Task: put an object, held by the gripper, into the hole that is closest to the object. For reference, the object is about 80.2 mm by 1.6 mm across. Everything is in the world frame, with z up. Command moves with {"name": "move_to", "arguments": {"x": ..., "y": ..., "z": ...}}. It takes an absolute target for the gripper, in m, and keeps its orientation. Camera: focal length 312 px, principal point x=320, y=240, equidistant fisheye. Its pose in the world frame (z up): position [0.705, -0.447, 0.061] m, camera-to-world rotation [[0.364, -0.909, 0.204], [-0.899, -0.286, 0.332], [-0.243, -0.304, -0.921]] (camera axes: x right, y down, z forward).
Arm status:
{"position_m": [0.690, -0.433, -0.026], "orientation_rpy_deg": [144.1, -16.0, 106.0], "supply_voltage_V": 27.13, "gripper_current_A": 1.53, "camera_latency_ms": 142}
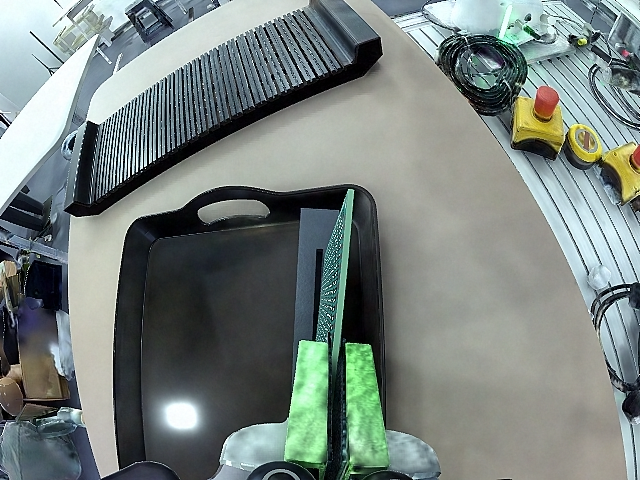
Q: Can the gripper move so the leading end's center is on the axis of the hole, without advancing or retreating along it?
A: {"name": "move_to", "arguments": {"x": 0.692, "y": -0.431, "z": -0.025}}
